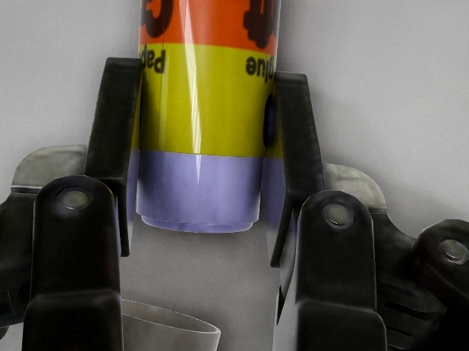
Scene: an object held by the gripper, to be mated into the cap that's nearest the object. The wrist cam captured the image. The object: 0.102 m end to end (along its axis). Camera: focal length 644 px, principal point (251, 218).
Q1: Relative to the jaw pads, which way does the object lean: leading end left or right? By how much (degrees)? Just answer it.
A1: 0°
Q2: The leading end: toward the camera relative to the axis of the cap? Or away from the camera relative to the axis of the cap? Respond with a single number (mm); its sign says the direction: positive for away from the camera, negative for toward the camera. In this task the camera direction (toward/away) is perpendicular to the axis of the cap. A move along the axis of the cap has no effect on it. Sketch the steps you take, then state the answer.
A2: Leading end at (197, 223), cap at (156, 314)
Gap along the axis ≈ 21.2 mm
Pushed straight in, it lands at (171, 317)
Its miss has a component of 0.9 px away from the camera
Scale that way ≈ 0.58 px/mm
Offset = 0.9 / 0.58 = 1.6 mm
=> 1.6
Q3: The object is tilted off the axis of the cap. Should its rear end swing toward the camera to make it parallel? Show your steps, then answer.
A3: If it were straight, the object would be seen about 91° from end-on
It's seen about 81° from end-on
Its rear end leans 91 - 81 = 10° toward the camera, so its leading end points away from the camera
=> no
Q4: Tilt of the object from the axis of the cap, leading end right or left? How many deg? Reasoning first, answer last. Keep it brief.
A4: Leading end at (197, 223)
30 mm back along its center line: (205, 85)
If it were straight, that would be at (232, 94)
The difference has a component of 27.8 px left
At about 4.6 px/mm, that's 27.8 / 4.6 = 6.0 mm
Its rear end leans asin(6.0 / 30) = 12° that way, so its leading end points right
=> 12° right
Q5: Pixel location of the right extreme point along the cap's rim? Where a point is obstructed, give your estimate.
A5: (217, 329)
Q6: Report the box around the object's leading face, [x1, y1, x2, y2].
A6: [141, 215, 252, 233]
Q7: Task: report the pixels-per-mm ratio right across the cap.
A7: 4.7
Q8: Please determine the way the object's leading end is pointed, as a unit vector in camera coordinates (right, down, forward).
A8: [-0.07, 0.99, 0.14]
